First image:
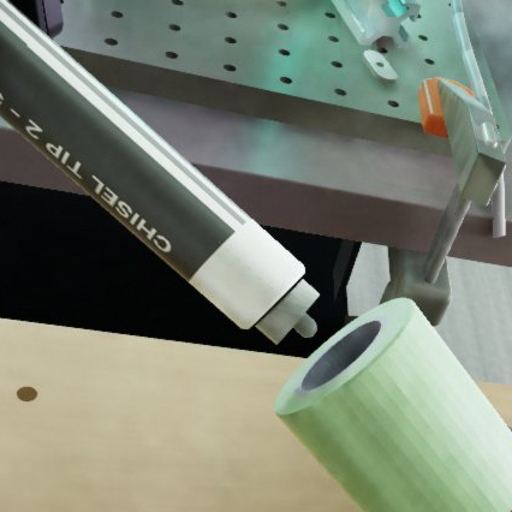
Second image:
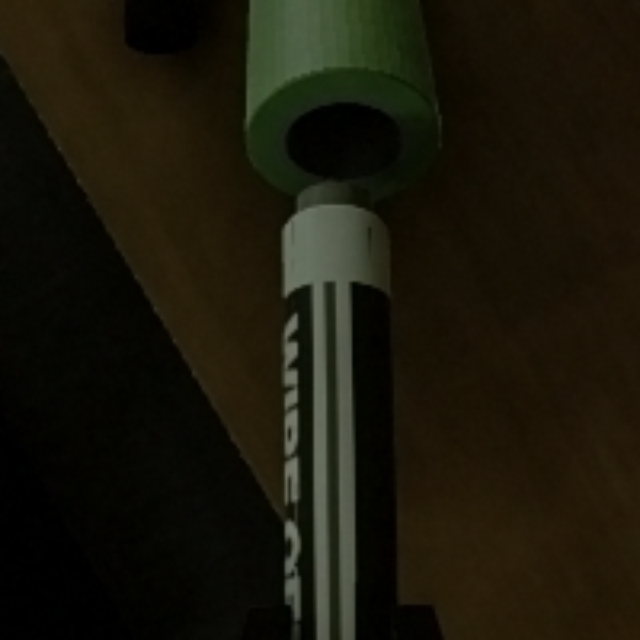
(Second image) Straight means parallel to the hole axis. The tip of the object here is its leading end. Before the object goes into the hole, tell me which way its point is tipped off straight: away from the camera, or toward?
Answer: Toward

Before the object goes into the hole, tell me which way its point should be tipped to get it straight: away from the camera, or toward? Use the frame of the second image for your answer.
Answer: Away

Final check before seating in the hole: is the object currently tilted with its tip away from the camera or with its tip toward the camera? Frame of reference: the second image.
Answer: It is tilted with its tip 13° toward the camera.

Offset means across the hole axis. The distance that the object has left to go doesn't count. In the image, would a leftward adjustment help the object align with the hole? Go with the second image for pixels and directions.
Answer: No

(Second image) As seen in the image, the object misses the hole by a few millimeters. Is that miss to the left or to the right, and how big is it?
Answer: To the left, 2.0 mm

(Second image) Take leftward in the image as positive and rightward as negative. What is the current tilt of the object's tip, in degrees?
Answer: -2°

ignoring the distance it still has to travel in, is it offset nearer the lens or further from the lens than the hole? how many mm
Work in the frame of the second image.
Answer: further from the lens, 3.6 mm
